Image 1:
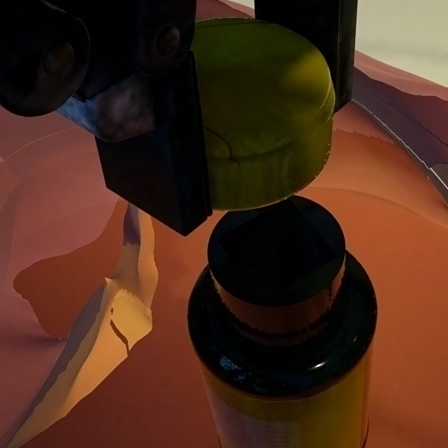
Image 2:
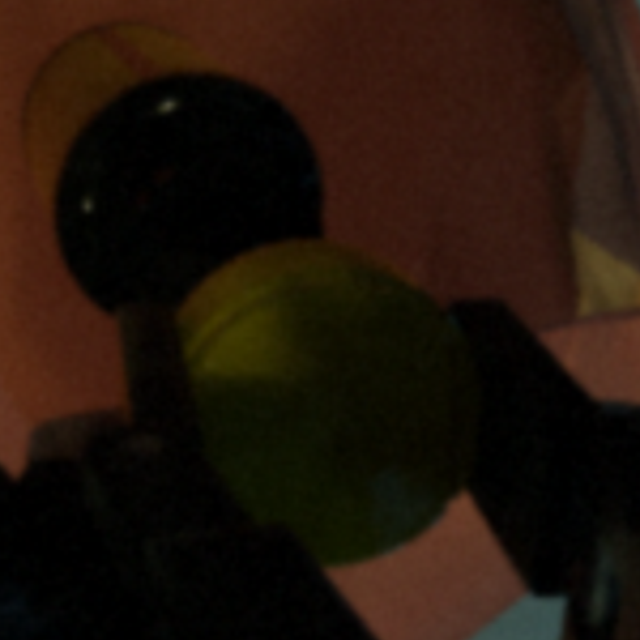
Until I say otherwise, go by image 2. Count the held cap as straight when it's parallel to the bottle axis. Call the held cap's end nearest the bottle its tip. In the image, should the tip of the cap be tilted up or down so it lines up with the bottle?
down

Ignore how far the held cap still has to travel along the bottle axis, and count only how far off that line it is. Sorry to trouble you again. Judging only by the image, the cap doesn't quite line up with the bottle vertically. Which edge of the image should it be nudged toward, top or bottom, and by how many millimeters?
Top, 6.8 mm

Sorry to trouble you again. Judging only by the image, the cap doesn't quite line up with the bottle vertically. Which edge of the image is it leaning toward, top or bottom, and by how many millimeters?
Bottom, 6.8 mm

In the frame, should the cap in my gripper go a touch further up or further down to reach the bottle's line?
up

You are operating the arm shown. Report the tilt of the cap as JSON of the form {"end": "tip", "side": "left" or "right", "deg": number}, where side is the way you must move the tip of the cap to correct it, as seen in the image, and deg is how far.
{"end": "tip", "side": "left", "deg": 5.0}

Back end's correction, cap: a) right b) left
a

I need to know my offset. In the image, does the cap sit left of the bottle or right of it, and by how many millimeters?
Right of it, 2.5 mm

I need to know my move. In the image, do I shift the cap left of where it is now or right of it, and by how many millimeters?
Left of it, 2.5 mm
